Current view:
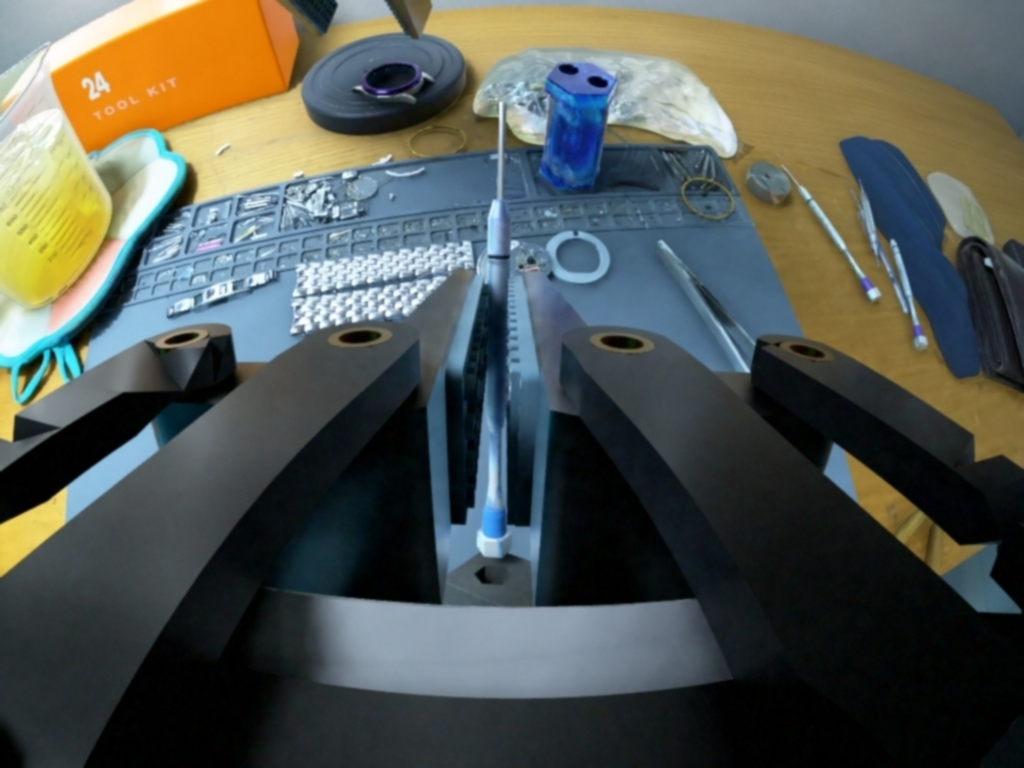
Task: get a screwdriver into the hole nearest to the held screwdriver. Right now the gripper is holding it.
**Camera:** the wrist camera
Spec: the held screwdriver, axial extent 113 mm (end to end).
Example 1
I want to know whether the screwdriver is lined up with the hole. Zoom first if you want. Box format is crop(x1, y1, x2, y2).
crop(390, 410, 600, 620)
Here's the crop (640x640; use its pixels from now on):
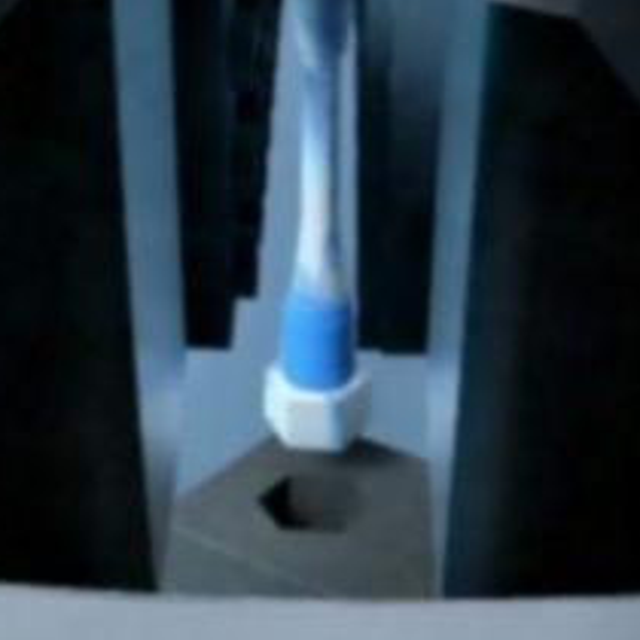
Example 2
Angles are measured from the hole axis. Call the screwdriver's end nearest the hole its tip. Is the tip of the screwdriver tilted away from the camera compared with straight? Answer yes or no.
yes
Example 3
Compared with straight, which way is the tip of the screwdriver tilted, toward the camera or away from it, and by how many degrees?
Away from the camera, 8°
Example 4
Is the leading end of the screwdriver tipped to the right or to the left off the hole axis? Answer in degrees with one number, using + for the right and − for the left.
0
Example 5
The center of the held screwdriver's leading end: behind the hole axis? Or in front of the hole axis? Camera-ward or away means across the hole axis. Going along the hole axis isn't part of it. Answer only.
behind
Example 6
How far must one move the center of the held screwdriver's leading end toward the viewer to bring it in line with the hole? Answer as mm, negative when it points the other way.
+7
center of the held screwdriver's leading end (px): (318, 422)
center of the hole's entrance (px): (314, 502)
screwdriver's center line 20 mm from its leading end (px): (320, 238)
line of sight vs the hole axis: 56°
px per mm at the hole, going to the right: 11.3
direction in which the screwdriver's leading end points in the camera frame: [-0.03, 0.94, 0.33]
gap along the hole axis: 4 mm
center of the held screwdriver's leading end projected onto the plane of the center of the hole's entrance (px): (317, 461)
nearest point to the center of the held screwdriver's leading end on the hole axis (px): (315, 462)
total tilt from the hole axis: 8°
